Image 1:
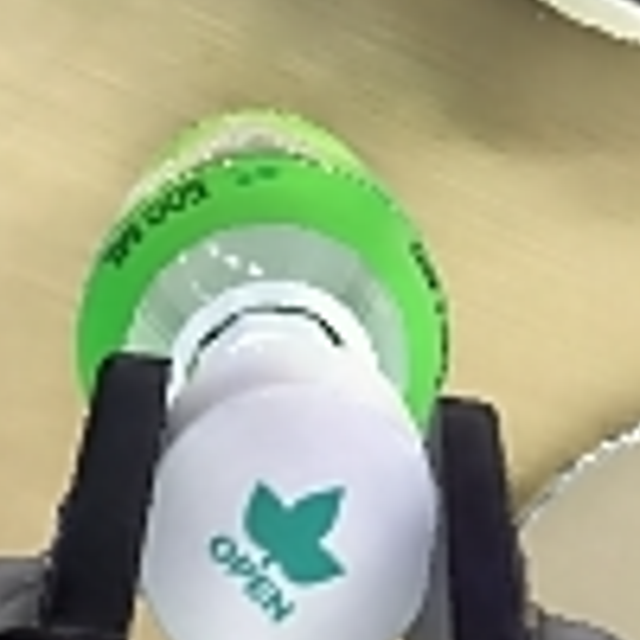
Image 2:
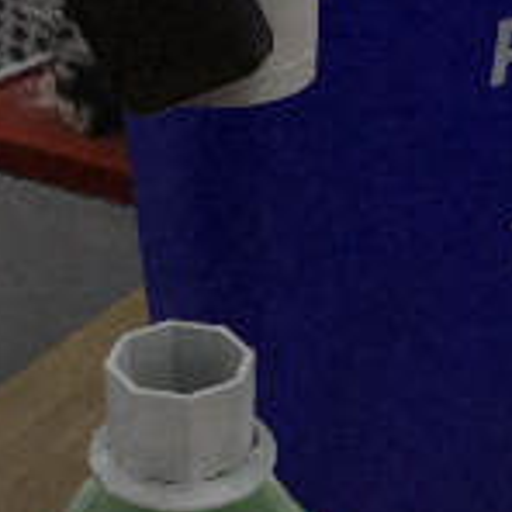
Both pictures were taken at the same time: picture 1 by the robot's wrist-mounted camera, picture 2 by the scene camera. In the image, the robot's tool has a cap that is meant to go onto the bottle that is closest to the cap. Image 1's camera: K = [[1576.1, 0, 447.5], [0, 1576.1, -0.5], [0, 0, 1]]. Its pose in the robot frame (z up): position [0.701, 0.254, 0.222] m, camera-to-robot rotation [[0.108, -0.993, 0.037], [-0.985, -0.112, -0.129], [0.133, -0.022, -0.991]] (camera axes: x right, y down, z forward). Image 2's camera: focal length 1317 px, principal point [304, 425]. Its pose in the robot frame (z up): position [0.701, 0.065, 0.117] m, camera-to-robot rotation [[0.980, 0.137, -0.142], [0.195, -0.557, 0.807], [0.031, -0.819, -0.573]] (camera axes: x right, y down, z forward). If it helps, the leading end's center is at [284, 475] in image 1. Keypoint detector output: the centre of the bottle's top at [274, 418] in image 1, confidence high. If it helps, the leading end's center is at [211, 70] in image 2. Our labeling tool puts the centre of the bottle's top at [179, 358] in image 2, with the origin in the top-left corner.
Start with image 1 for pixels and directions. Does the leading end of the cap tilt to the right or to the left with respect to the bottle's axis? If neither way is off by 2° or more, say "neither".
neither
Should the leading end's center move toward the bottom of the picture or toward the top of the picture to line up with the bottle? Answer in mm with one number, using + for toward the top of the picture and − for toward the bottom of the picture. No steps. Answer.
-5.7
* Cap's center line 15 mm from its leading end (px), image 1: [288, 518]
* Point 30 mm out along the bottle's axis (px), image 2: [175, 191]
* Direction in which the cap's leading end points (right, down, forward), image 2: [-0.02, 0.82, 0.57]
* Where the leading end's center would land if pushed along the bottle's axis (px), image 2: [214, 360]
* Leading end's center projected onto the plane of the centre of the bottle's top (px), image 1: [274, 377]
